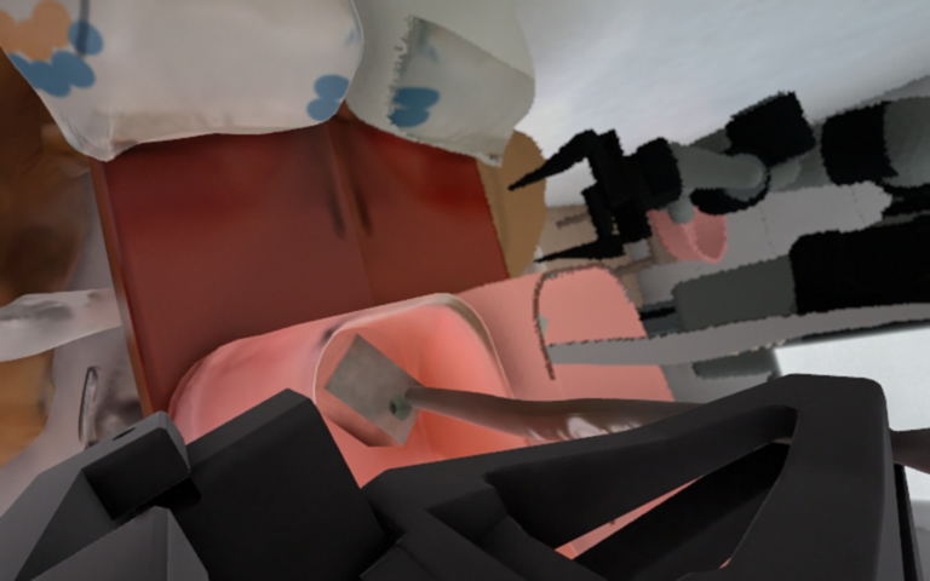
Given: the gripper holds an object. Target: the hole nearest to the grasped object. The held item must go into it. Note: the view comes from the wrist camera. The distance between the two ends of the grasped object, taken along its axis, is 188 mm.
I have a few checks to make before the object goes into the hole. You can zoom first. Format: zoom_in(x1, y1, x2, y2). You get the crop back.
zoom_in(370, 350, 500, 480)
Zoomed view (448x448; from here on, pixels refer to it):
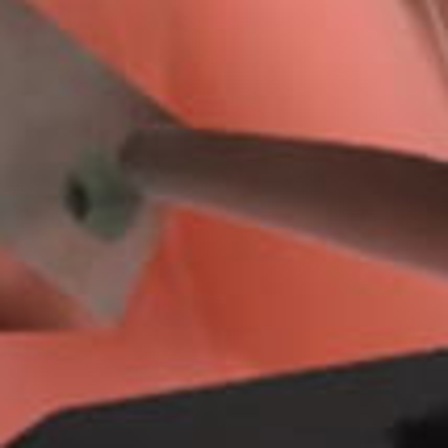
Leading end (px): (149, 159)
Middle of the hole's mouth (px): (103, 194)
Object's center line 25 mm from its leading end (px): (258, 179)
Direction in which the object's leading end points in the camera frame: [-0.52, 0.09, 0.85]
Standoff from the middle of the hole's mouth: 7 mm
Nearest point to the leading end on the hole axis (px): (138, 190)
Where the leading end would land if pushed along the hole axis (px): (115, 164)
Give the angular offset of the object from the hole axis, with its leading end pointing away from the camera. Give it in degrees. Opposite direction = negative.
10
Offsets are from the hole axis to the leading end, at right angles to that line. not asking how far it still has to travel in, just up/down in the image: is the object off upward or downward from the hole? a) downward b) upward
b
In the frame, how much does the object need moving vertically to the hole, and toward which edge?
3 mm, toward the bottom edge
